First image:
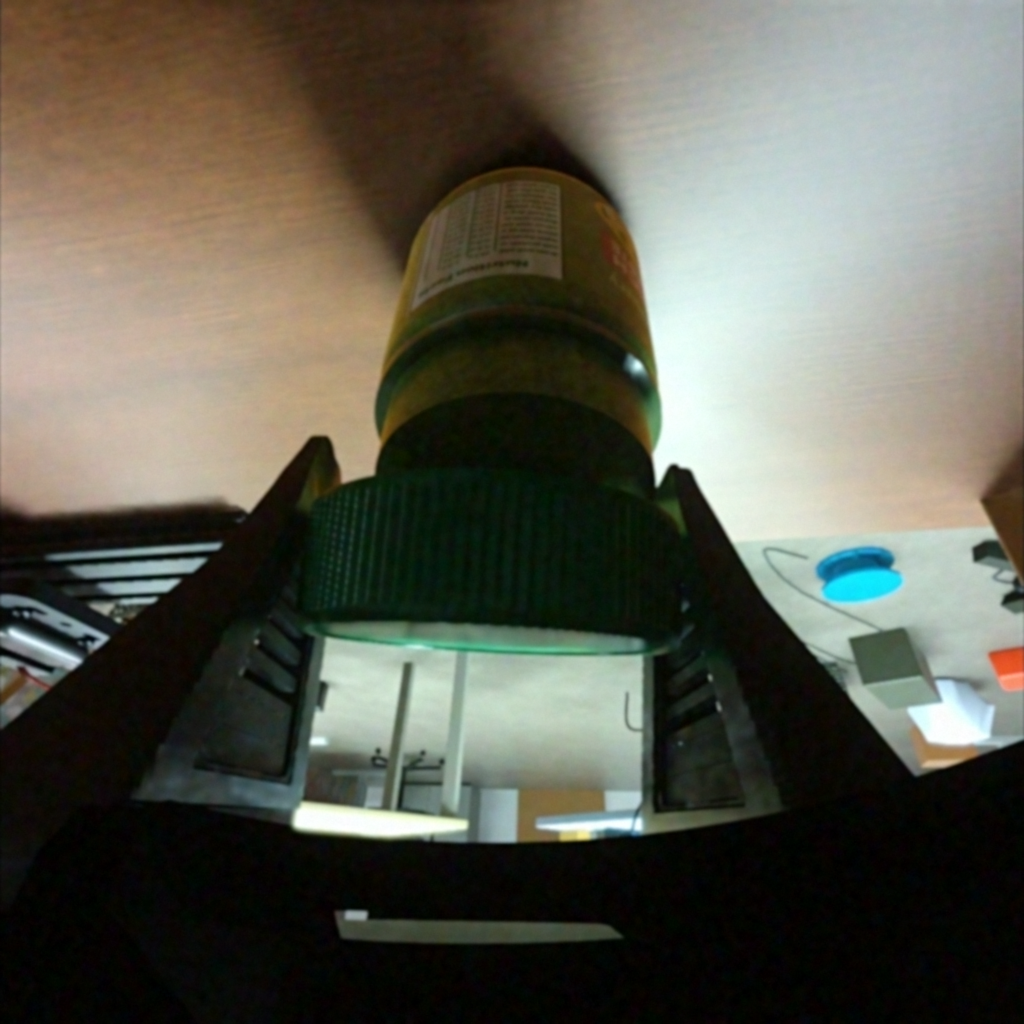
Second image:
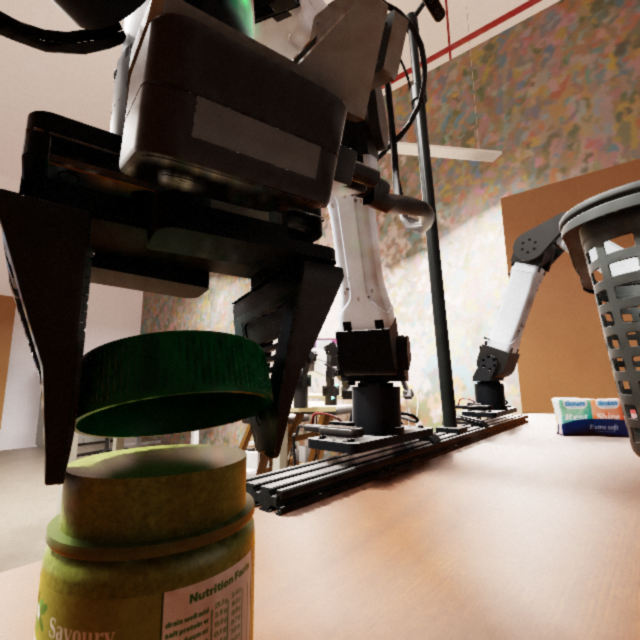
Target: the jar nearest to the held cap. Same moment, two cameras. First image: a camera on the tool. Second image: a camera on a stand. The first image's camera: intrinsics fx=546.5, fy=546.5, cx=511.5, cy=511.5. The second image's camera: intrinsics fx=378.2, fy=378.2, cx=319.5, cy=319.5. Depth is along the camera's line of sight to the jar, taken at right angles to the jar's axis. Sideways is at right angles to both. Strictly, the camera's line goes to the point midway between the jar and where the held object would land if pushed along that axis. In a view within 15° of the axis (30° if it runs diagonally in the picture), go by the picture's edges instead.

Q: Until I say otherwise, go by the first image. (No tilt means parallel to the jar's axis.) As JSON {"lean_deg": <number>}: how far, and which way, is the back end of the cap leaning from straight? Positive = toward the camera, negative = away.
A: {"lean_deg": -17}
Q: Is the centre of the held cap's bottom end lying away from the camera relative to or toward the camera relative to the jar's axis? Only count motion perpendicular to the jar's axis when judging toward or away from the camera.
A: toward
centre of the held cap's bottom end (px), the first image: [495, 534]
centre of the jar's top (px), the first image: [515, 496]
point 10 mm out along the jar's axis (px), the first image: [513, 536]
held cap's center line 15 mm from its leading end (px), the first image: [491, 614]
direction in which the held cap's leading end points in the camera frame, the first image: [0.05, -0.95, 0.30]
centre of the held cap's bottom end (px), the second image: [180, 417]
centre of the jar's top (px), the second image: [162, 457]
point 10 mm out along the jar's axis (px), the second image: [164, 428]
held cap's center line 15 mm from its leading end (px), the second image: [178, 377]
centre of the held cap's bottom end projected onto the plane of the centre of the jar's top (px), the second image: [178, 459]
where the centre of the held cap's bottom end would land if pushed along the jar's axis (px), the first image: [499, 475]
